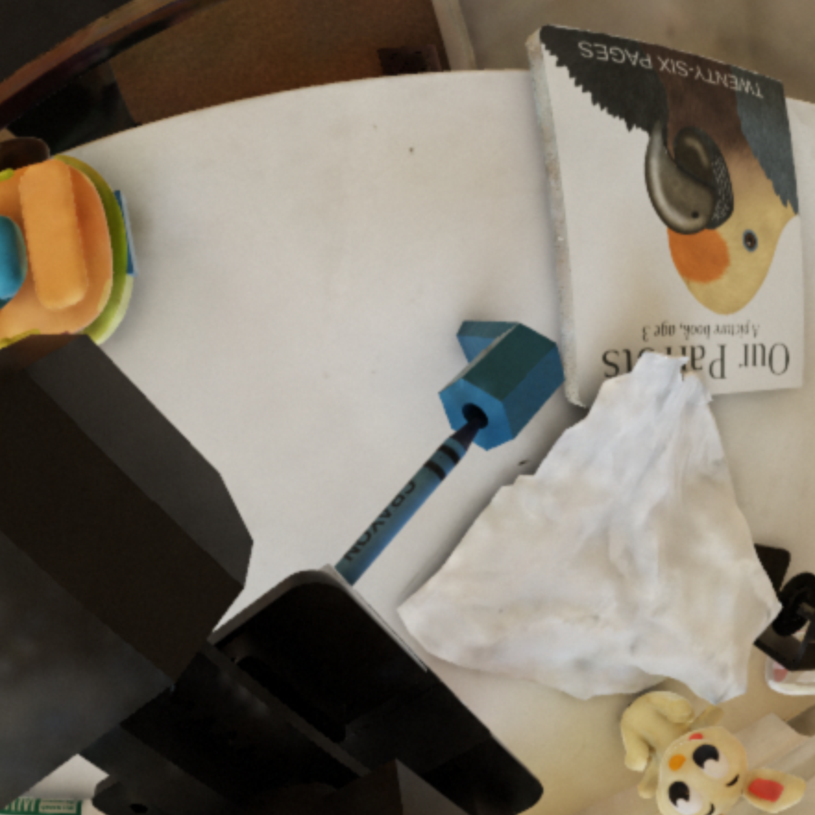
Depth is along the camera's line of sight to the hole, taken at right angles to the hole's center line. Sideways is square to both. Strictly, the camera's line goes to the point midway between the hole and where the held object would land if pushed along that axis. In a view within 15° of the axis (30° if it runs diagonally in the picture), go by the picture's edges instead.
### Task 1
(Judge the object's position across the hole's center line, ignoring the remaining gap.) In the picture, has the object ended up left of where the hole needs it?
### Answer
No
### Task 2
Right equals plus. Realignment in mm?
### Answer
-1.9 mm
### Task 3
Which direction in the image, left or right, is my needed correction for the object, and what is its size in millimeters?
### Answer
Left, 1.9 mm
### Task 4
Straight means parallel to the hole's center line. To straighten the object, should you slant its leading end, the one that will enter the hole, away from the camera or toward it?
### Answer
away
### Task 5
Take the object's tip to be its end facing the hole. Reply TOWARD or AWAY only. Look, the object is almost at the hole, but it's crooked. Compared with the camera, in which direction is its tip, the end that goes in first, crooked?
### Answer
TOWARD
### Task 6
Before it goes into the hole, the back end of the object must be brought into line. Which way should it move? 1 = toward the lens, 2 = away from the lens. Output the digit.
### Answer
1
